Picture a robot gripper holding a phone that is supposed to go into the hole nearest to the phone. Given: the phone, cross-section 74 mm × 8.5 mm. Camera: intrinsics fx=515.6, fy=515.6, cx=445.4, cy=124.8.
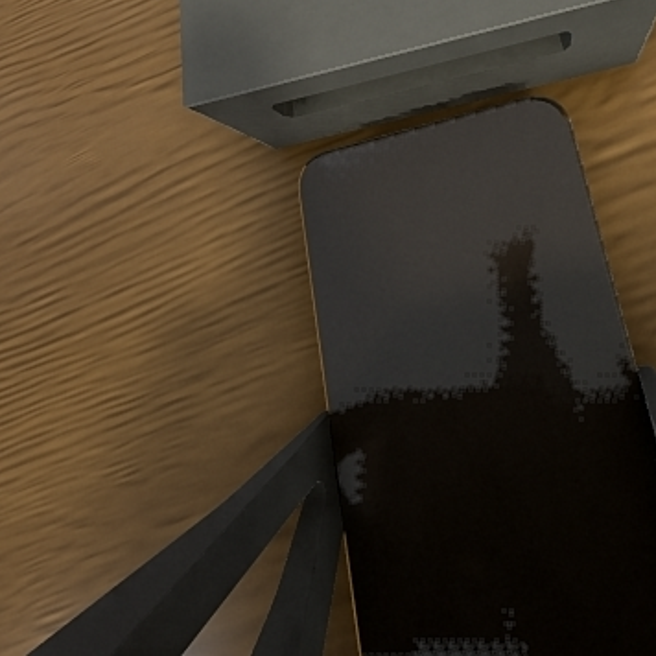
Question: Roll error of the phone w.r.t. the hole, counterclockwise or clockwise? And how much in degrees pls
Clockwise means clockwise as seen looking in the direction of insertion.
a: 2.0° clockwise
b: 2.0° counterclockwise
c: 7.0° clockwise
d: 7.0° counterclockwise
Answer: d

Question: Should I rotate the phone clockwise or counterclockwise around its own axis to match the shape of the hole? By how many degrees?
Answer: 7.0° clockwise

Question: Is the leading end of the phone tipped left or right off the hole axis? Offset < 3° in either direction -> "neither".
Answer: neither

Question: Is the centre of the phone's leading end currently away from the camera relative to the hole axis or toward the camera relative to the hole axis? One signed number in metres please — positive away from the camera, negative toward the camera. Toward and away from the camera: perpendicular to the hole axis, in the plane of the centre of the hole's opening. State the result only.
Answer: 0.0083

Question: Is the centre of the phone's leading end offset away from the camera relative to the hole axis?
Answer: Yes

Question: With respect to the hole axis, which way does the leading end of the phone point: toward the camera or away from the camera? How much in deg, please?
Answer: 3.9° toward

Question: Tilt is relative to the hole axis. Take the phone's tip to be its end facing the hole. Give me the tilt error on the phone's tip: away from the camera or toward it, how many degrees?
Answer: Toward the camera, 3.9°
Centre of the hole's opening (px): (419, 77)
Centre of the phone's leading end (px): (423, 127)
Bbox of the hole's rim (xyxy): [267, 29, 572, 119]
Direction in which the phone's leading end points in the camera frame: [-0.20, -0.95, 0.24]
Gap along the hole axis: 0.0105 m
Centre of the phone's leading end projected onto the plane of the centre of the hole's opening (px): (416, 90)
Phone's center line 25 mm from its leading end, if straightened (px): (440, 222)
